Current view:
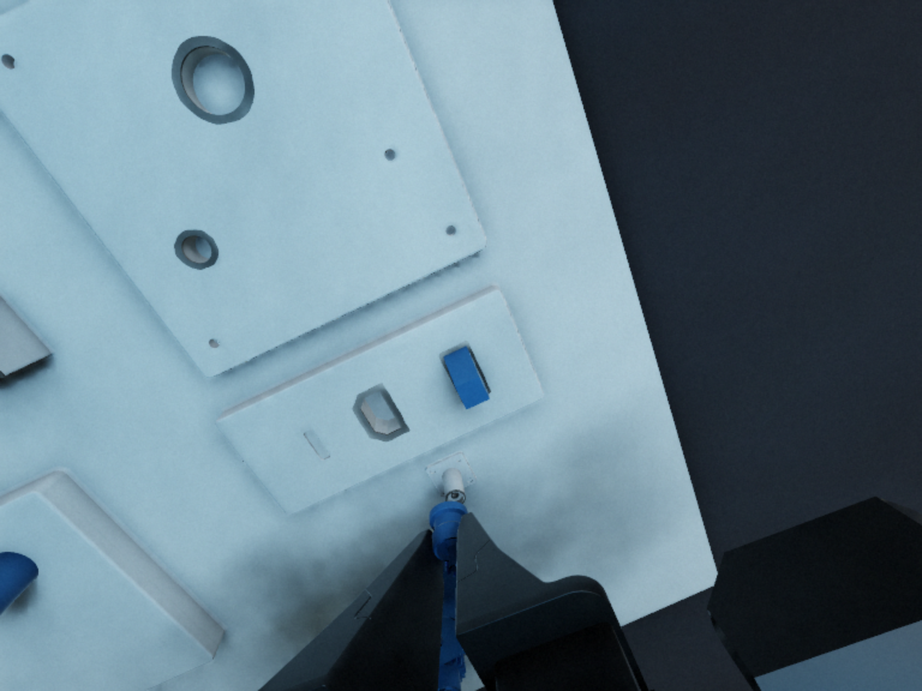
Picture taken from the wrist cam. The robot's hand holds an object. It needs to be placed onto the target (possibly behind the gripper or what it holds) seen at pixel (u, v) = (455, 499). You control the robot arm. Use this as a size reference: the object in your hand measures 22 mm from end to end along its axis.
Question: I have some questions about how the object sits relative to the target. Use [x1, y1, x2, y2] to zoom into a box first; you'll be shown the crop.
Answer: [370, 460, 510, 600]
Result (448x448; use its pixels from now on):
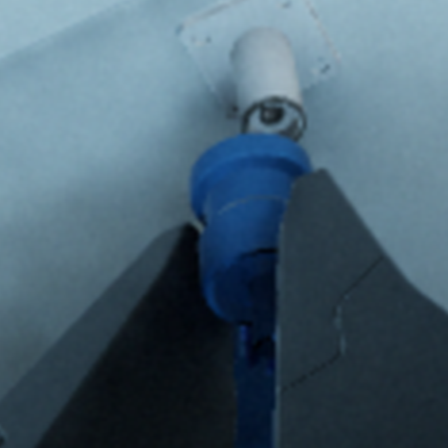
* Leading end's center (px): (250, 174)
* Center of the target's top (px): (273, 126)
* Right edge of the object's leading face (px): (312, 163)
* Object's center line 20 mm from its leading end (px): (269, 328)
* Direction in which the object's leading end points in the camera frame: [-0.12, -0.46, 0.88]
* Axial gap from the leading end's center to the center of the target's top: 11.9 mm
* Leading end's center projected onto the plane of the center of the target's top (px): (241, 107)
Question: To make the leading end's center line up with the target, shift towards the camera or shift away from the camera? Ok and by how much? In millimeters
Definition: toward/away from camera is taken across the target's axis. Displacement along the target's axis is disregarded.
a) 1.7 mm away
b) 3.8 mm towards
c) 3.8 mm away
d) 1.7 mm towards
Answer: c
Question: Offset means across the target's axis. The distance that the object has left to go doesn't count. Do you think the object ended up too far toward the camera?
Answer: Yes
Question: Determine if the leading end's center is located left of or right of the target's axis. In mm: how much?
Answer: Left, 3.7 mm
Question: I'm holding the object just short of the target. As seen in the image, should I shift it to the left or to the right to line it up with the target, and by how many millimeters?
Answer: To the right, 3.7 mm
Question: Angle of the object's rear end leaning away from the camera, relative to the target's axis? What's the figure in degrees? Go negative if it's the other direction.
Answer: 8
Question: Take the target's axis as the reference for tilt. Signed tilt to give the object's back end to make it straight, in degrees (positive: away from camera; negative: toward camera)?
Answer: -8°
